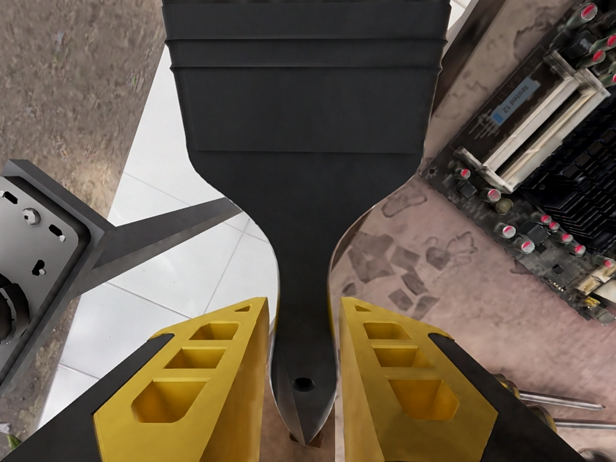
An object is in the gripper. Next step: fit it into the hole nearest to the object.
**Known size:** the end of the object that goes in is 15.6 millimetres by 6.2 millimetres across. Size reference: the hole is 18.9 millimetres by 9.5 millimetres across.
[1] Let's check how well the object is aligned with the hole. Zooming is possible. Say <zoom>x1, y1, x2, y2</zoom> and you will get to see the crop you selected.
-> <zoom>250, 292, 420, 462</zoom>
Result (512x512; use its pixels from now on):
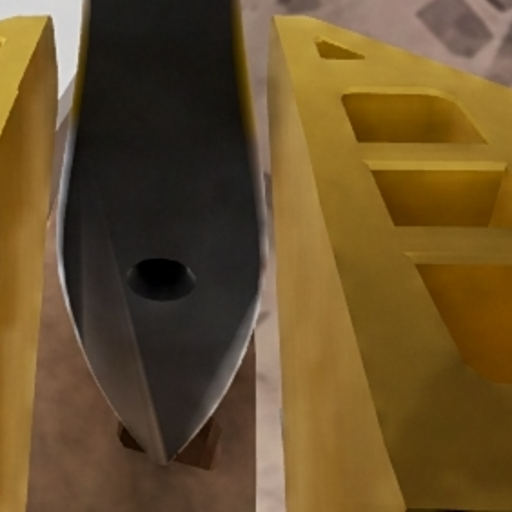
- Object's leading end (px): (162, 449)
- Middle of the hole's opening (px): (170, 431)
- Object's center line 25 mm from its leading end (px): (162, 365)
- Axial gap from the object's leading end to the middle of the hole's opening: 1.5 mm
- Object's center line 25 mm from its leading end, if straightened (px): (195, 338)
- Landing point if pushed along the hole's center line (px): (160, 455)
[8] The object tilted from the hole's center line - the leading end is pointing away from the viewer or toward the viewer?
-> Away
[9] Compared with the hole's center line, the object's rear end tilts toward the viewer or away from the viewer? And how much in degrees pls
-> 14° toward
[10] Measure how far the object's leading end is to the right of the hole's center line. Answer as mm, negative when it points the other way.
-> -0.4
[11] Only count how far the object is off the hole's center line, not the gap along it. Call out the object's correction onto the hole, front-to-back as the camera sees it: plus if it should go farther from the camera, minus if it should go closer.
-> +4.6 mm
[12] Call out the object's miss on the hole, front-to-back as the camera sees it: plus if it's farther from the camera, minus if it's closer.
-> -4.6 mm
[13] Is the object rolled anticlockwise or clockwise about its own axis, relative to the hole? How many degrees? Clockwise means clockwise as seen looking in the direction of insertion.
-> 4° anticlockwise
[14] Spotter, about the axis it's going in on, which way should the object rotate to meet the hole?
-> Clockwise
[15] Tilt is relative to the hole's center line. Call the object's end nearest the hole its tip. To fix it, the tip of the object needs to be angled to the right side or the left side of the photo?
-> It needs to be angled to the left side.
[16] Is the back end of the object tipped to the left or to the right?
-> left
